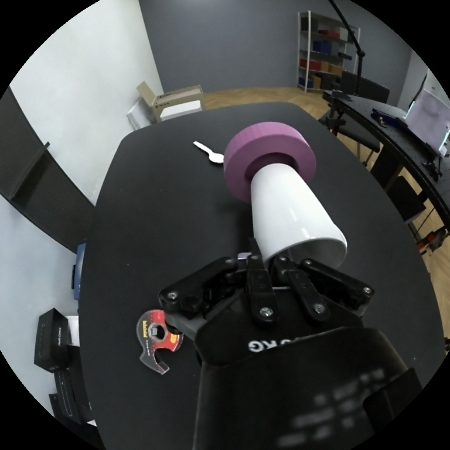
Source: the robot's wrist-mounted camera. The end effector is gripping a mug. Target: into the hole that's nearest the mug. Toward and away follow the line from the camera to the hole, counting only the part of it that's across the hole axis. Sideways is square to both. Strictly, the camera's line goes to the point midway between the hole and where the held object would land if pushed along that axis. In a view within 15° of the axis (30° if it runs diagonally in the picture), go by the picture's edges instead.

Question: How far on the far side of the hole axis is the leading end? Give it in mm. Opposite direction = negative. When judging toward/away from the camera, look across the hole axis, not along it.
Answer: 10.3
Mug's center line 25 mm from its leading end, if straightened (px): (279, 199)
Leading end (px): (275, 185)

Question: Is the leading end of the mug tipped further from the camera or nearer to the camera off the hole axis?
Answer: Further

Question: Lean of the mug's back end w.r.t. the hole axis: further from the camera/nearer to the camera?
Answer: Nearer
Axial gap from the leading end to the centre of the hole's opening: 9.0 mm
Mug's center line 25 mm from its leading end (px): (279, 196)
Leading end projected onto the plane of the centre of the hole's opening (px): (273, 180)
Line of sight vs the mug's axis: 36°
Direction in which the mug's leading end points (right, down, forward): [-0.01, -0.72, 0.69]
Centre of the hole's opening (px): (272, 175)
